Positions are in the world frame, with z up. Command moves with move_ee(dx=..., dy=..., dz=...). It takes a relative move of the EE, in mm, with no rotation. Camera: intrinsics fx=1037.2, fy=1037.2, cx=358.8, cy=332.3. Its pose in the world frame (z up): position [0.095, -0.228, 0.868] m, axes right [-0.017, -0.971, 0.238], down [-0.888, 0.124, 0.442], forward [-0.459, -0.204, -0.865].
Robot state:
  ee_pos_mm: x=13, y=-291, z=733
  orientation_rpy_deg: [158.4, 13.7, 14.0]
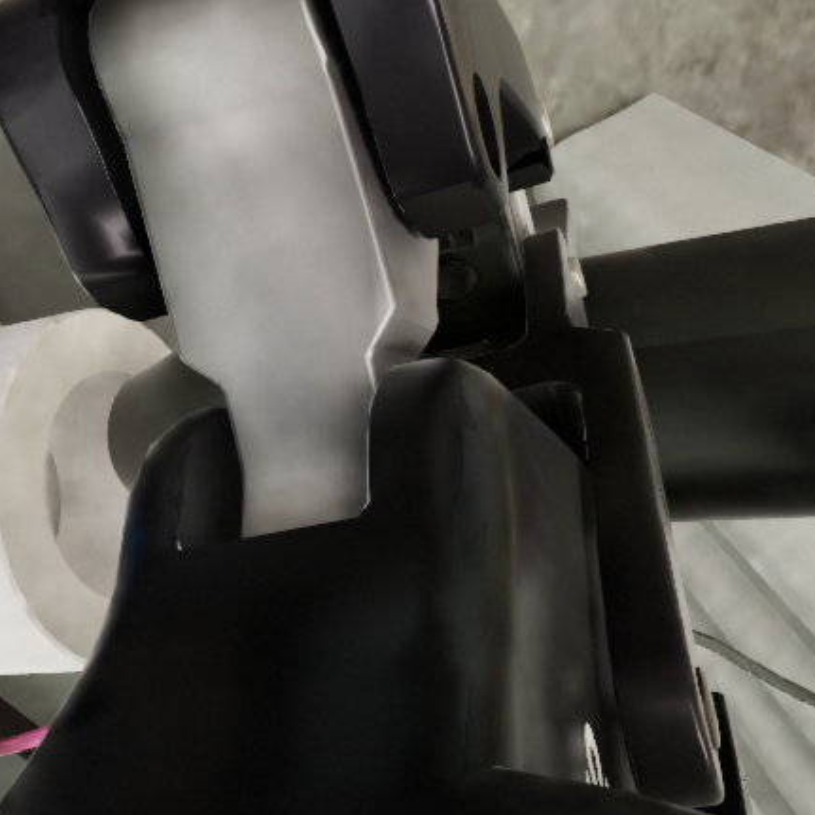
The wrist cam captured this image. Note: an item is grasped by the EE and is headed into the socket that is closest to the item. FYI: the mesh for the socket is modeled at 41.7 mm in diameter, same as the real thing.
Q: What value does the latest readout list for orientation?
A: [158.4, 13.7, 14.0]

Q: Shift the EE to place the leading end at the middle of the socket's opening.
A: move_ee(dx=-4, dy=6, dz=8)

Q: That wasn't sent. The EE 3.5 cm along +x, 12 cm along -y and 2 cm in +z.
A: move_ee(dx=35, dy=-120, dz=20)
